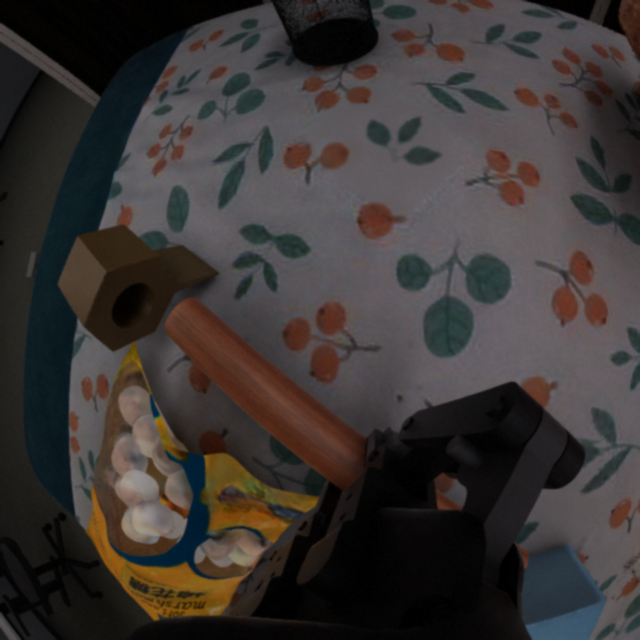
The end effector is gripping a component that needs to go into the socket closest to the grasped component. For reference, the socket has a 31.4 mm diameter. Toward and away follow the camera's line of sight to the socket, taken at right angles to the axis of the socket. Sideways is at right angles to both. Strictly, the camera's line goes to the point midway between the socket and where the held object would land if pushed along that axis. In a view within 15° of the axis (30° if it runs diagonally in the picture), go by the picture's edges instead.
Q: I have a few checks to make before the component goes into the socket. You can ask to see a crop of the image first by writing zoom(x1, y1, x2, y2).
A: zoom(30, 170, 330, 470)
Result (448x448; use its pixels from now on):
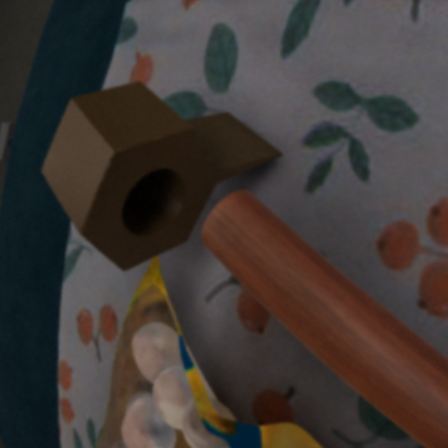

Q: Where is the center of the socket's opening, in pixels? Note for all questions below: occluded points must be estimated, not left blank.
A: (154, 203)

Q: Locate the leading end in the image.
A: (227, 218)

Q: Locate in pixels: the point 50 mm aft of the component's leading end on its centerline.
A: (326, 309)

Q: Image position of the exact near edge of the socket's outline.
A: (134, 184)

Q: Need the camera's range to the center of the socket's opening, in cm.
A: 20.1 cm

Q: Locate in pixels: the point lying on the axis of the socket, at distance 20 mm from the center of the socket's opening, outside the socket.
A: (180, 231)

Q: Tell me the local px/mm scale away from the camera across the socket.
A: 1.7

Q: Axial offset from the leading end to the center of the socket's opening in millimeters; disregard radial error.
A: 34.6 mm

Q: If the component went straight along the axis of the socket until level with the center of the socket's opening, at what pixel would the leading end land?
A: (178, 170)

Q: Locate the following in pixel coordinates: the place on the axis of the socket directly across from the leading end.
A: (201, 253)

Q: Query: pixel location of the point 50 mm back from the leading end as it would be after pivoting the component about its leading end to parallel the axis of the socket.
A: (324, 303)

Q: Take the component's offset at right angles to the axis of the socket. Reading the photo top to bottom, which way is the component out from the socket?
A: Toward the top

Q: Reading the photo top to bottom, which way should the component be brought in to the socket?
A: Toward the bottom

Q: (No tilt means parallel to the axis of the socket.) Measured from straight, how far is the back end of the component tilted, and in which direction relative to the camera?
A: 7°, away from the camera

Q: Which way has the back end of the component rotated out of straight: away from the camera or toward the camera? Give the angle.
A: Away from the camera, 7°

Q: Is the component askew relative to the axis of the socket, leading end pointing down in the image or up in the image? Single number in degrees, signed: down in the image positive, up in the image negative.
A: -1
